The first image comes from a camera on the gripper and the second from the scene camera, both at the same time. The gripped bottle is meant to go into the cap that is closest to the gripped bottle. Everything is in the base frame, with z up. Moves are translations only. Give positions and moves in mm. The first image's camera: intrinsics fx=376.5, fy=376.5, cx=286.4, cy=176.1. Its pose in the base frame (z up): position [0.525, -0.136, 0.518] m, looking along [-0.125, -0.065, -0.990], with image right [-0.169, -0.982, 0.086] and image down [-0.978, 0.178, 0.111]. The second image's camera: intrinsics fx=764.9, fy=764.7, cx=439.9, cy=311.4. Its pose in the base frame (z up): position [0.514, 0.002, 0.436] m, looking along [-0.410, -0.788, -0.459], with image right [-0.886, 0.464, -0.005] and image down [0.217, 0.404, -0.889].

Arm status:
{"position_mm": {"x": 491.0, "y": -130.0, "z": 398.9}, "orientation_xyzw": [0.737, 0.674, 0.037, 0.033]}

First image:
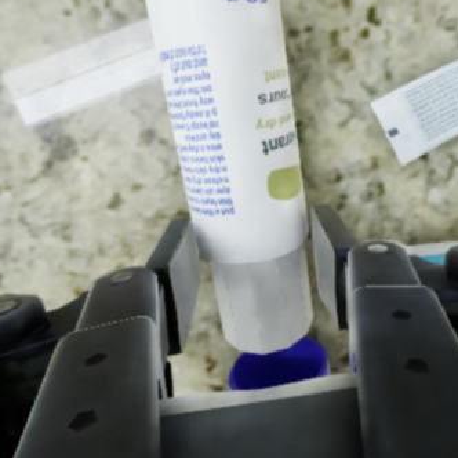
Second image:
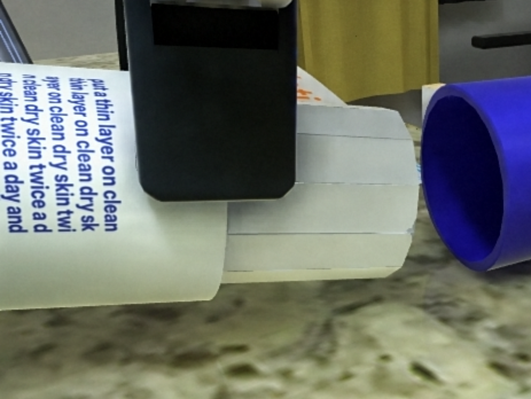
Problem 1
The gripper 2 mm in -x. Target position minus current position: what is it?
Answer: {"x": -2.0, "y": 0.0, "z": 0.0}
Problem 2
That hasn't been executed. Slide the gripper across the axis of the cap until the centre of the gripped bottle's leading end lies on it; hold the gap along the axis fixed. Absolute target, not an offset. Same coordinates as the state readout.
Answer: {"x": 491.0, "y": -130.7, "z": 398.4}
